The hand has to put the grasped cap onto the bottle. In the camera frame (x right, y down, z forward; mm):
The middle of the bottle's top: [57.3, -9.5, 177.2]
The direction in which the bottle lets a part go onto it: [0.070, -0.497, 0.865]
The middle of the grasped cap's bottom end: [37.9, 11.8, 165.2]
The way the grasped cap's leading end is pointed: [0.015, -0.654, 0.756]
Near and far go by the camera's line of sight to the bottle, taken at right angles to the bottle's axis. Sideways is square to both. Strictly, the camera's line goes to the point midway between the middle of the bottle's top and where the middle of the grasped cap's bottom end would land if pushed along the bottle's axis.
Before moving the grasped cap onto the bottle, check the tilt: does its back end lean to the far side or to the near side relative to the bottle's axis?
Far side

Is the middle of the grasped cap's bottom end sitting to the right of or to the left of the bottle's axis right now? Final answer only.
Left

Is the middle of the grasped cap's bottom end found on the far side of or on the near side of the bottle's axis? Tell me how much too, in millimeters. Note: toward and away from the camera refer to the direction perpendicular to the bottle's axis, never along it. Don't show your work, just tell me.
Far side, 4 mm
